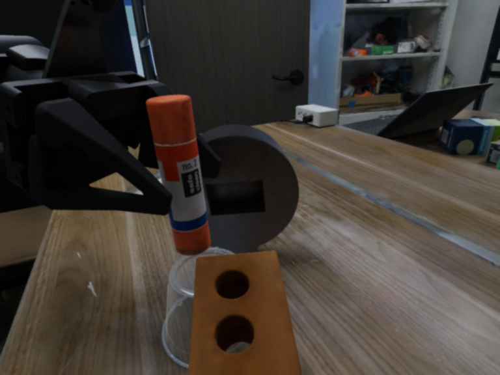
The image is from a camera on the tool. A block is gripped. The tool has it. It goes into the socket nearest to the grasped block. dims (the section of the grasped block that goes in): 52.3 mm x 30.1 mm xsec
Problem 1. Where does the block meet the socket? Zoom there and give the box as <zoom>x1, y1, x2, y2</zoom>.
<zoom>90, 120, 340, 370</zoom>
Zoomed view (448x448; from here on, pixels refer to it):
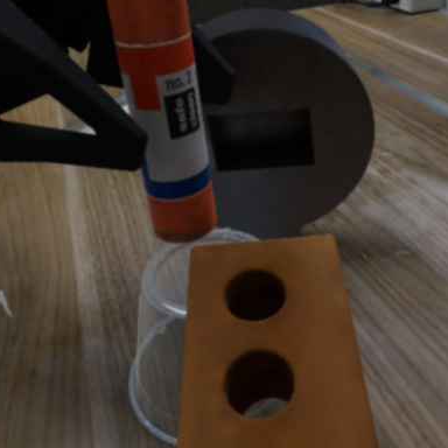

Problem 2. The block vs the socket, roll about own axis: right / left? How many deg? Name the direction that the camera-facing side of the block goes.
0.1° right
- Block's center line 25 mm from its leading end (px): (271, 328)
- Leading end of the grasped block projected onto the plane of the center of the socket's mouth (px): (261, 139)
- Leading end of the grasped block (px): (268, 265)

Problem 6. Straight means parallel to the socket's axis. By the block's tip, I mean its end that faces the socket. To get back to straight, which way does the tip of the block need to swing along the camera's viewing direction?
Away from the camera

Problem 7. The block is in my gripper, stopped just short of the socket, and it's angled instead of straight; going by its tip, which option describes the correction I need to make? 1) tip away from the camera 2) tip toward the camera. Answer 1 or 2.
1

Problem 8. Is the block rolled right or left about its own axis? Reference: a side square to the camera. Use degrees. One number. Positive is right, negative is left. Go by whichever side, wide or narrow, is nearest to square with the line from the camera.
-0.4
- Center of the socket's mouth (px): (262, 140)
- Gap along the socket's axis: 103.1 mm
